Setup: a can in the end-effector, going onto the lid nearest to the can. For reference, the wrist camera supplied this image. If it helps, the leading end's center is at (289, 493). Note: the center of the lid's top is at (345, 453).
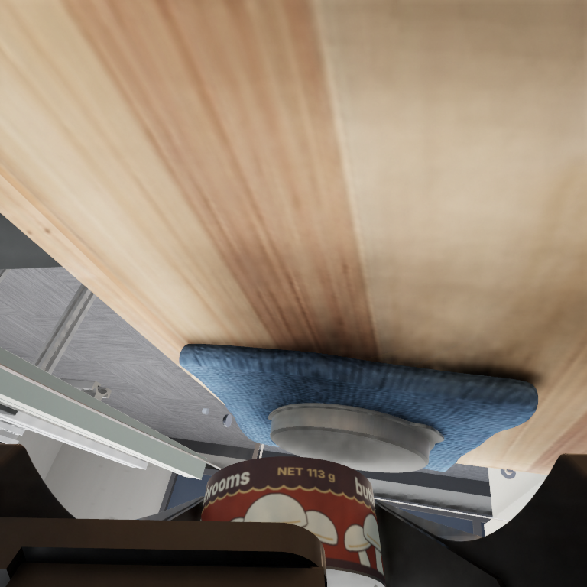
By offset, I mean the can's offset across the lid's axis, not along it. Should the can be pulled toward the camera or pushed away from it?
pulled
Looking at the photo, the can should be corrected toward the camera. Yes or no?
Yes
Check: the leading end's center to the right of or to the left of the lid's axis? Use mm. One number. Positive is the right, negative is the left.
-19.9
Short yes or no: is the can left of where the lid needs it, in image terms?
Yes
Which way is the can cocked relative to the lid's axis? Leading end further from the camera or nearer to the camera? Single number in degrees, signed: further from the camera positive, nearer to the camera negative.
14
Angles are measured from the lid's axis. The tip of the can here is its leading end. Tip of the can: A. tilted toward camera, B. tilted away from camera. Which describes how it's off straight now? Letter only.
B
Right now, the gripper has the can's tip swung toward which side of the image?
Left
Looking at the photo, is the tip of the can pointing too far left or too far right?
It's pointing too far left.
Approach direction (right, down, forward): [0.18, -0.81, 0.55]
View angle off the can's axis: 70°
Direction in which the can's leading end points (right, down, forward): [0.01, -0.66, 0.75]
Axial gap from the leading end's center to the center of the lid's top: 17.2 mm
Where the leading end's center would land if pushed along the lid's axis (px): (297, 448)
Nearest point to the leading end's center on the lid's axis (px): (340, 502)
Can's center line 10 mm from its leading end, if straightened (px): (284, 522)
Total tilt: 17°
